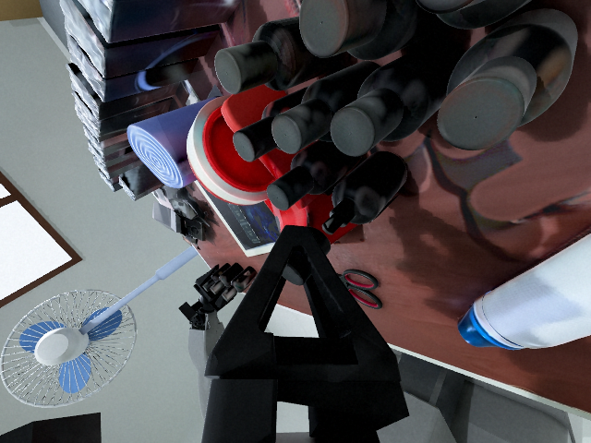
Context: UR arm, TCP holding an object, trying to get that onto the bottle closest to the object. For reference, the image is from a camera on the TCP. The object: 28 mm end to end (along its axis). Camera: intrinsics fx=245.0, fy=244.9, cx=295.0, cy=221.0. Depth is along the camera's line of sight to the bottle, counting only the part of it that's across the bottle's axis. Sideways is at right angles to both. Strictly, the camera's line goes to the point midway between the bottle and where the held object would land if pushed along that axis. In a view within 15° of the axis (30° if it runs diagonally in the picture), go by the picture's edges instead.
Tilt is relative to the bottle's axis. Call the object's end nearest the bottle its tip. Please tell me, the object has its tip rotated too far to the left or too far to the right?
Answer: Too far to the left.
